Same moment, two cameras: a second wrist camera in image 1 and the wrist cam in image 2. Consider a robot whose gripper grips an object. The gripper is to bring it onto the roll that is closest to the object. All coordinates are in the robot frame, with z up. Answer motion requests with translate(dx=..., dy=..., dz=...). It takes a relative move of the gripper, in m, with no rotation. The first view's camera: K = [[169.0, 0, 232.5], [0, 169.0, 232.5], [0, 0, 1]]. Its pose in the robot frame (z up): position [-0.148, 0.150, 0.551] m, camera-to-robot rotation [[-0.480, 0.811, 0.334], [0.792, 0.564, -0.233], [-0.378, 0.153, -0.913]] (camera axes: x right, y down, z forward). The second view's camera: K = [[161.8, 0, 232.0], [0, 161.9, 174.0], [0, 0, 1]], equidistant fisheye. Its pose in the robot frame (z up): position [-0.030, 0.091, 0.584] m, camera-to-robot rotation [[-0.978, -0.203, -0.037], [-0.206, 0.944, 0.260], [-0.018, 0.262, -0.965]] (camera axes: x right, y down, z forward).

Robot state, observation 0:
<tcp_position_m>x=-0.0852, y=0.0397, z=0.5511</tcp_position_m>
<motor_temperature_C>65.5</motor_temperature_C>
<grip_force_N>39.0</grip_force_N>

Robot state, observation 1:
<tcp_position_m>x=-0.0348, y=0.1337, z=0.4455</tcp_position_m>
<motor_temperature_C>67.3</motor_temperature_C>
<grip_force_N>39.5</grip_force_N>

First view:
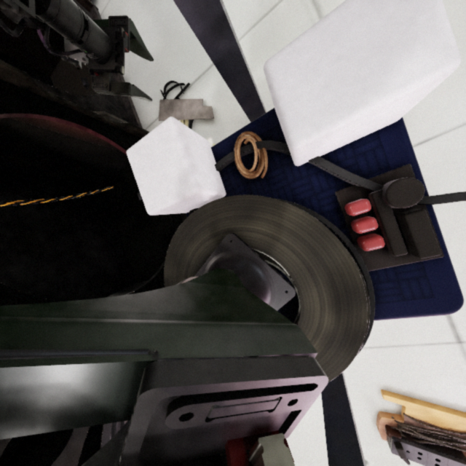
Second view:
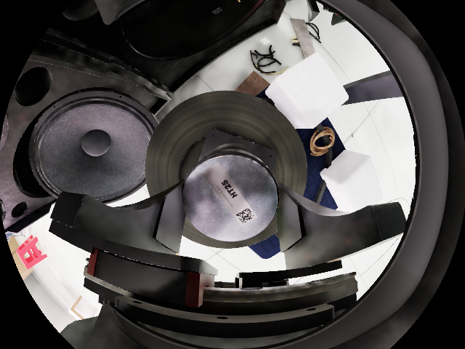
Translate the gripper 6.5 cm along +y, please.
translate(dx=0.0000, dy=0.0650, dz=0.0000)
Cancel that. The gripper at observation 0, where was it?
x=-0.0852, y=0.0397, z=0.5511
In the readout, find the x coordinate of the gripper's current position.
-0.0348 m
